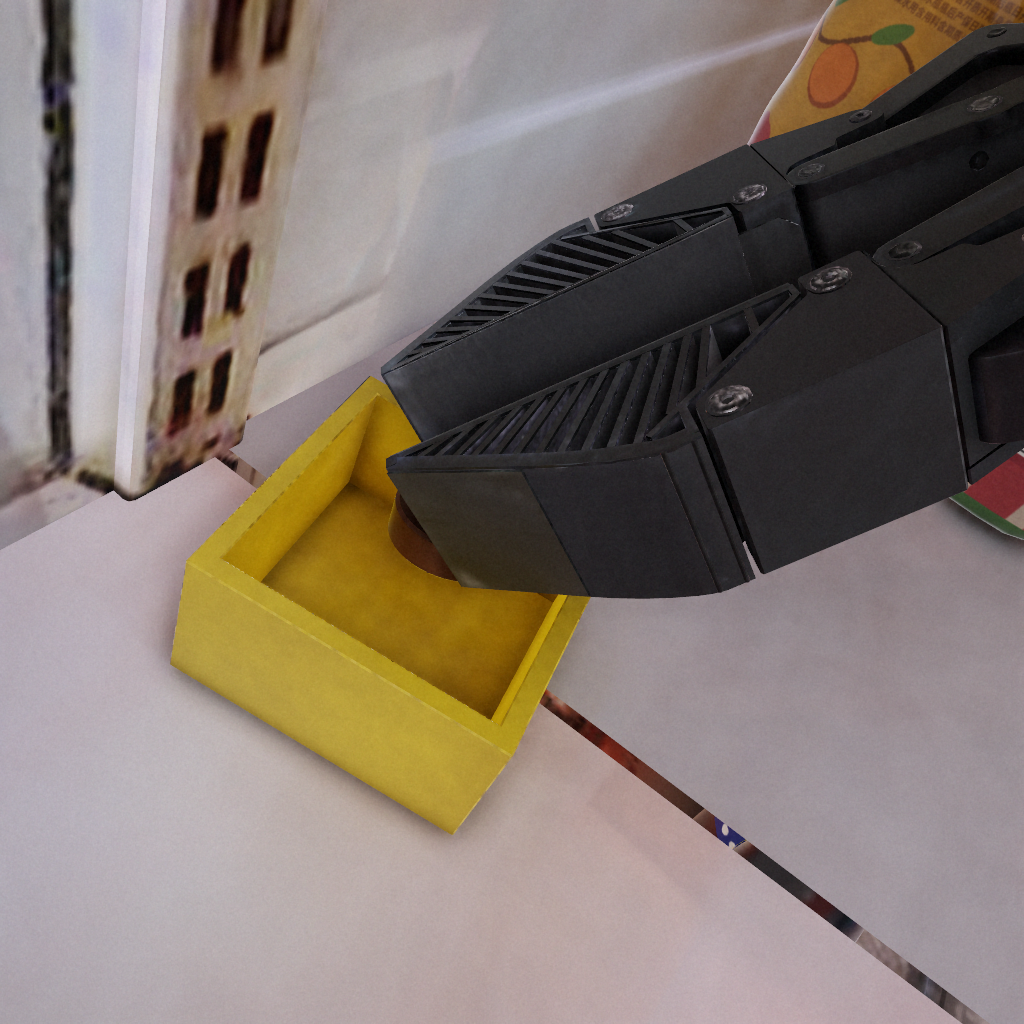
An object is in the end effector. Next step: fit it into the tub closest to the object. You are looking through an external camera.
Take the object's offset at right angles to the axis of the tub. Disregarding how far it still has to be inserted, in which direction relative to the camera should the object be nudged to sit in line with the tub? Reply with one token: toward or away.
away

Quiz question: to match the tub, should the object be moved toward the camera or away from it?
Away from it

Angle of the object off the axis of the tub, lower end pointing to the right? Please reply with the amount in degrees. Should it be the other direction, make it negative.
6

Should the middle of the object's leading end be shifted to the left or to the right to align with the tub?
Left

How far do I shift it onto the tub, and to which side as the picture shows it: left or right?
3.2 mm to the left

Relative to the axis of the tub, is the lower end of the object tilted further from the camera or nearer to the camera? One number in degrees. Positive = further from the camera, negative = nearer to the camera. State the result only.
-12

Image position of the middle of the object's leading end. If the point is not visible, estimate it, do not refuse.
(452, 540)

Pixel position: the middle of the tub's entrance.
(432, 540)

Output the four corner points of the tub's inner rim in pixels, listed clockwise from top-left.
(377, 393), (603, 526), (500, 725), (220, 557)

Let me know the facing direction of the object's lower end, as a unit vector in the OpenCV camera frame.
[-0.29, 0.78, 0.55]

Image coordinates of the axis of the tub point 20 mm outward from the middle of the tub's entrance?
(465, 466)

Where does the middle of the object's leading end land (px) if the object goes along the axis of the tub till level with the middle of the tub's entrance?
(444, 555)

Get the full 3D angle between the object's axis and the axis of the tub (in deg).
13 degrees
